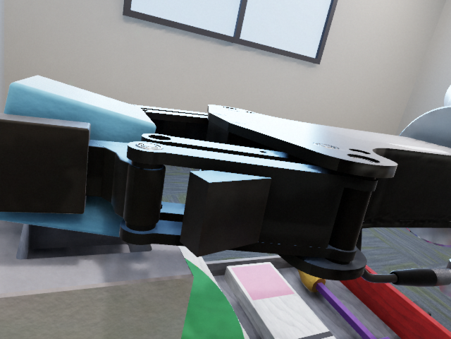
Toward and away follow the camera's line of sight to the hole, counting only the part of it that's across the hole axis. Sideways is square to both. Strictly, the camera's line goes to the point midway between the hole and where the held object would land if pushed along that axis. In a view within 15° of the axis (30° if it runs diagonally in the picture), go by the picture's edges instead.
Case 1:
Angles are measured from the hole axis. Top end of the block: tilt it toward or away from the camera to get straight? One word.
toward
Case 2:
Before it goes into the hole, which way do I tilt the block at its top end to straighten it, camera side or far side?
Camera side
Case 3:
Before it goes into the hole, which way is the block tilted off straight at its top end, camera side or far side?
Far side
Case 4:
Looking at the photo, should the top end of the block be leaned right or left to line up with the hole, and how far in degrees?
Left, 9.7°
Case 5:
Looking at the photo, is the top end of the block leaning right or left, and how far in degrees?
Right, 9.7°
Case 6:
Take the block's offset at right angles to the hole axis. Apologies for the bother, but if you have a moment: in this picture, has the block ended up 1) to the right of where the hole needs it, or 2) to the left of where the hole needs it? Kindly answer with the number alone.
2
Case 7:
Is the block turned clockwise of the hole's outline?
Yes.
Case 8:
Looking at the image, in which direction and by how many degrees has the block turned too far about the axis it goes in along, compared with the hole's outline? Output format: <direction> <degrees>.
clockwise 4.3
